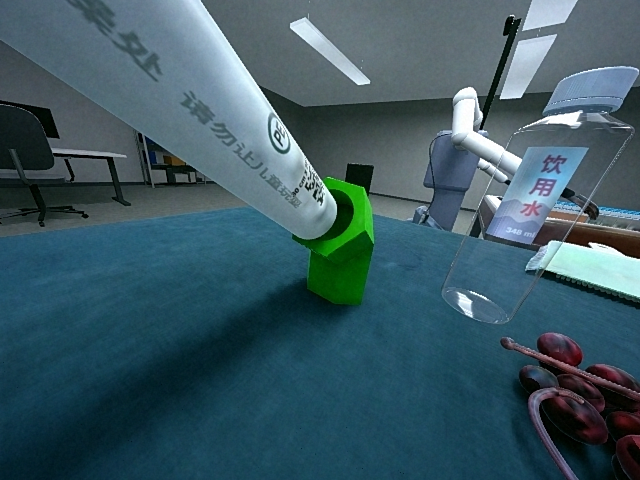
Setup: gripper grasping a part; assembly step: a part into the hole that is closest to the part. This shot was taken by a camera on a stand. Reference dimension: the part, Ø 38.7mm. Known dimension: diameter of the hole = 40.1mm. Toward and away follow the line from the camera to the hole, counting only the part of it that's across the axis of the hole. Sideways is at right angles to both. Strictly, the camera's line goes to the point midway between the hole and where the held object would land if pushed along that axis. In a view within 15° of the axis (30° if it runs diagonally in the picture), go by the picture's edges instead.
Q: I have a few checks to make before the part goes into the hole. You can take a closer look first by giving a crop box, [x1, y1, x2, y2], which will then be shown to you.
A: [110, 0, 410, 300]
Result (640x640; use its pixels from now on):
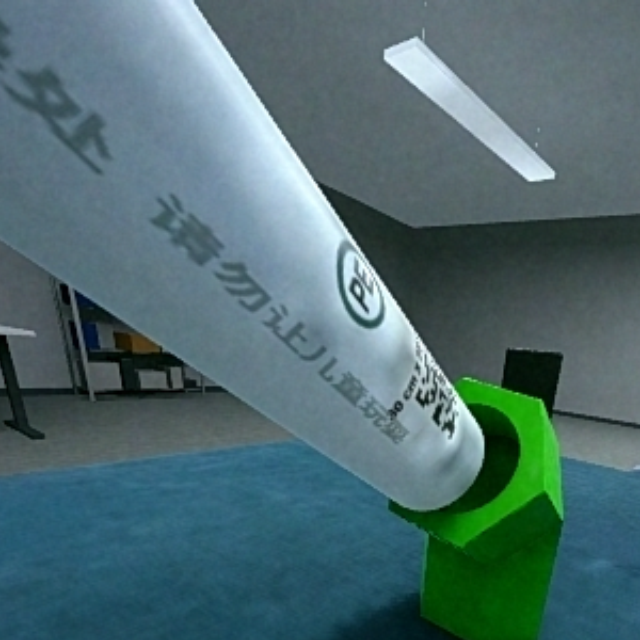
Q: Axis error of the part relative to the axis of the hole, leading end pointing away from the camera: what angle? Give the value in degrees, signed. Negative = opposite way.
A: -0.8
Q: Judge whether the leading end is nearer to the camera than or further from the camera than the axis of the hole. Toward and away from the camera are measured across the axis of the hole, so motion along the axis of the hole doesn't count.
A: further
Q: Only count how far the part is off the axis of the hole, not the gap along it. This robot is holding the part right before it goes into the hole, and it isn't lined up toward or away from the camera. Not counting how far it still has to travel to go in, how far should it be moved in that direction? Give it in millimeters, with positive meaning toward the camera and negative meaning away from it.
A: +7.5 mm
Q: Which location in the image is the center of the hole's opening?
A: [461, 456]
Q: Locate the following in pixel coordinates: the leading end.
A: [431, 458]
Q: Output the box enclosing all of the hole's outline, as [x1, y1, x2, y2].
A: [409, 403, 520, 513]
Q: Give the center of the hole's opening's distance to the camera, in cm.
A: 14.2 cm
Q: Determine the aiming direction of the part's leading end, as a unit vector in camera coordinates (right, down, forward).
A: [0.39, 0.31, 0.86]
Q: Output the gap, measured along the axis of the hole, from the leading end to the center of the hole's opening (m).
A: 0.0007
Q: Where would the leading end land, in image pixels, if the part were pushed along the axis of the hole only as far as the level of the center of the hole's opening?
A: [432, 459]
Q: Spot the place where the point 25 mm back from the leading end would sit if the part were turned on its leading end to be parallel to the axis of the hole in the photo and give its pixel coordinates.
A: [395, 423]
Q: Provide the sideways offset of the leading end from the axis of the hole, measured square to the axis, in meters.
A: 0.0107
